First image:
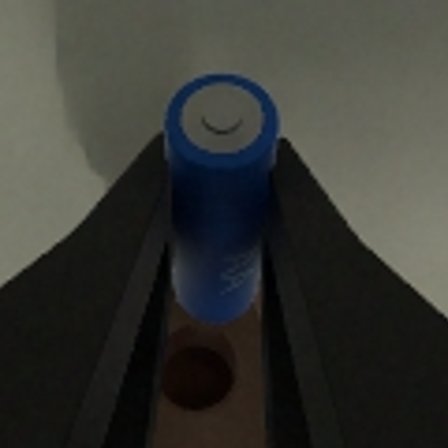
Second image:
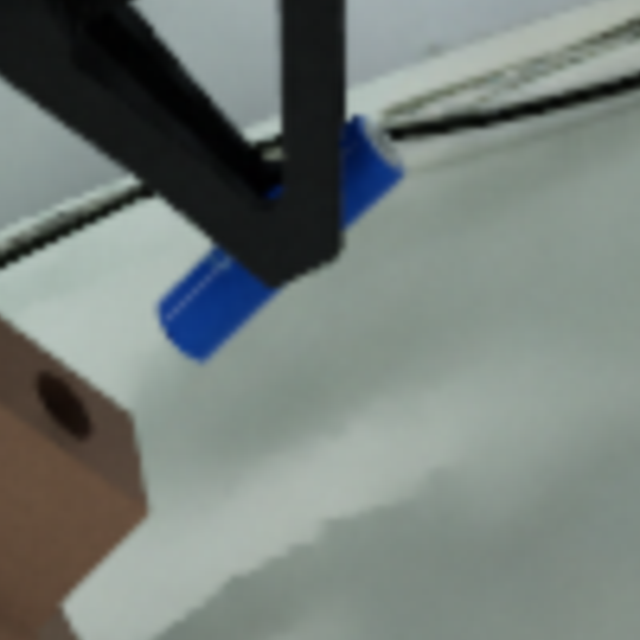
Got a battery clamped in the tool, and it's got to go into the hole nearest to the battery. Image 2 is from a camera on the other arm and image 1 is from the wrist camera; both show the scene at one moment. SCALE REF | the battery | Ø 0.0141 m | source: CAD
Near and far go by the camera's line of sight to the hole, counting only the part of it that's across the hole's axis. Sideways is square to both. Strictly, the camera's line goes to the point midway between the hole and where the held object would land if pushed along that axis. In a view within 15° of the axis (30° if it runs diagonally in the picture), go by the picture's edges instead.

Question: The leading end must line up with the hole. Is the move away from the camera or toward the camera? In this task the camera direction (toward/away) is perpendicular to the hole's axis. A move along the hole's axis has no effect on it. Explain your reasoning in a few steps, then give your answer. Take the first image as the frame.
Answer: The first image: leading end at (216, 282), hole at (196, 365)
The second image: leading end at (179, 334), hole at (64, 405)
Let g be the gap along the axis, d the offset away from the first image's camera, and s the offset to the right in the first image
s ≈ 3.0 mm
In the first image it looks 12.4 mm out along the axis: 0.3 g + 0.95 d - 0.03 s = 12.4
In the second image it looks 23.0 mm out along the axis: 0.92 g + 0.1 d - 0.37 s = 23.0
Solving: g = 25.7 mm, d = 5.0 mm
Final answer: Toward
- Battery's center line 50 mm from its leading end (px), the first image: (222, 113)
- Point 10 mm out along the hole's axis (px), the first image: (196, 346)
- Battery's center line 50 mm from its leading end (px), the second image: (385, 141)
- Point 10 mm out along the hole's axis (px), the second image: (101, 368)
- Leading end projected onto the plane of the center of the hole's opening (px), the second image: (81, 431)
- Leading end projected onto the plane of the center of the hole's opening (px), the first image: (213, 338)
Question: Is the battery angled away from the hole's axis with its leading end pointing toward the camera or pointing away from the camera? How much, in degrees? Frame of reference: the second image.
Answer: 0°
